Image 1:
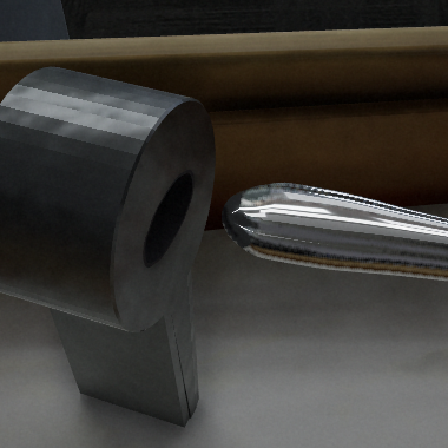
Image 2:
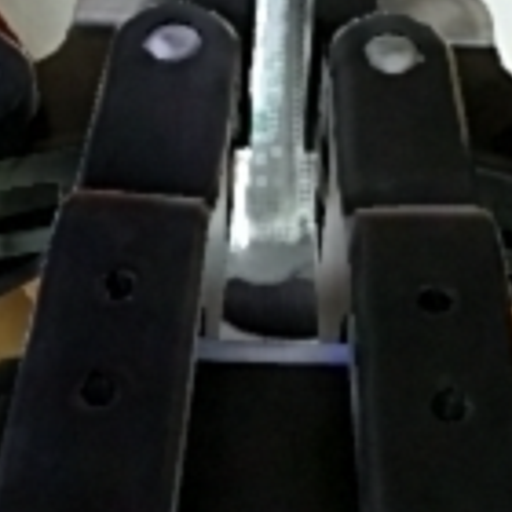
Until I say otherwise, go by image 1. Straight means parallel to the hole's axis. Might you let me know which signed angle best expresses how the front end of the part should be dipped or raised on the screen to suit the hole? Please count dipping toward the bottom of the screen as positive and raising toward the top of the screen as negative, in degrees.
-3°
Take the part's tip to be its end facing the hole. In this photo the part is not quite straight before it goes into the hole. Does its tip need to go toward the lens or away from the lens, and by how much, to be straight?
Toward the lens, 4°
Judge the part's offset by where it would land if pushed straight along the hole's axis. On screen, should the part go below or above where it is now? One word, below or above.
below
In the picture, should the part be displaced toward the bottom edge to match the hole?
Yes
